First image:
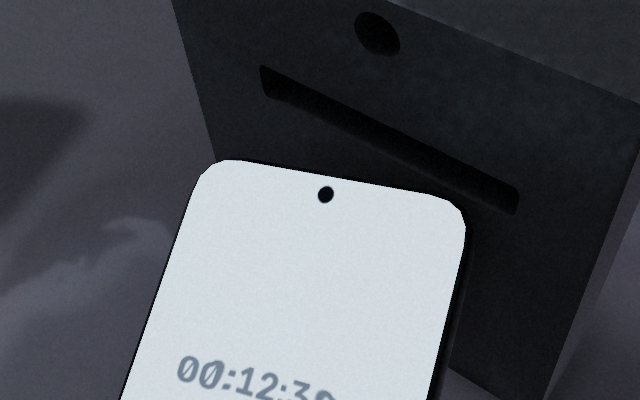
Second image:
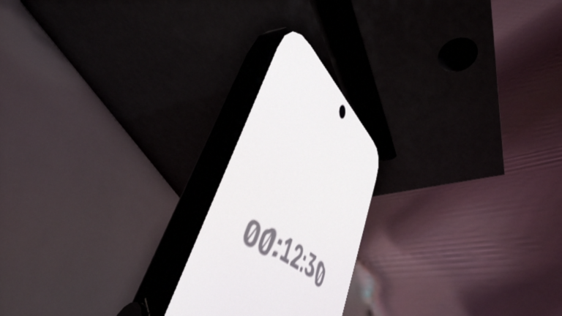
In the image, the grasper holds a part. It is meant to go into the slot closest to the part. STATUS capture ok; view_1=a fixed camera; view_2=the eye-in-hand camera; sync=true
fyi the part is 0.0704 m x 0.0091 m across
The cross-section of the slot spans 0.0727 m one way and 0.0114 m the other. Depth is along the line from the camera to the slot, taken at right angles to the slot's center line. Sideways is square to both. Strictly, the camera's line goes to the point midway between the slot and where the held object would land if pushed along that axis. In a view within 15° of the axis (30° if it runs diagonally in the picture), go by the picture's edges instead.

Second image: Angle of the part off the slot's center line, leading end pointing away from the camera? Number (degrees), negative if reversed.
-23
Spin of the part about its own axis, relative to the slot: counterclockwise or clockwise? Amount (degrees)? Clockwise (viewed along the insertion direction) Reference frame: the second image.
Counterclockwise, 4°
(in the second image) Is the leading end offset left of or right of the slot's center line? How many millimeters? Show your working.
Leading end at [333, 96], slot at [357, 83]
Gap along the axis ≈ 11.4 mm
Pushed straight in, it lands at [335, 78]
Its miss has a component of 21.9 px left
Scale that way ≈ 3.01 px/mm
Offset = 21.9 / 3.01 = 7.3 mm
Answer: Left, 7.3 mm
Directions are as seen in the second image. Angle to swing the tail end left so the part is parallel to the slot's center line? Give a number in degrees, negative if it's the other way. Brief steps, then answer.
Leading end at [333, 96]
50 mm back along its center line: [283, 249]
If it were straight, that would be at [323, 220]
The difference has a component of 44.6 px left
At about 4.14 px/mm, that's 44.6 / 4.14 = 10.8 mm
Its tail end leans asin(10.8 / 50) = 12° that way, so its leading end points right
Answer: -12
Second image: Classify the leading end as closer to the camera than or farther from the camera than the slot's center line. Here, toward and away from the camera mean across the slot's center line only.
Closer
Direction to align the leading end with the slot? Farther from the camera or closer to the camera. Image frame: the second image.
Farther
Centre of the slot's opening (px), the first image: [378, 137]
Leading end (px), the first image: [338, 178]
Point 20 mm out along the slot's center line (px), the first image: [328, 193]
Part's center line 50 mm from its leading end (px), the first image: [276, 384]
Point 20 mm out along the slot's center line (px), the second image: [357, 117]
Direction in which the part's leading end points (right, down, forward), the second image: [0.32, -0.87, 0.38]
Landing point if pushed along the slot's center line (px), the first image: [365, 147]
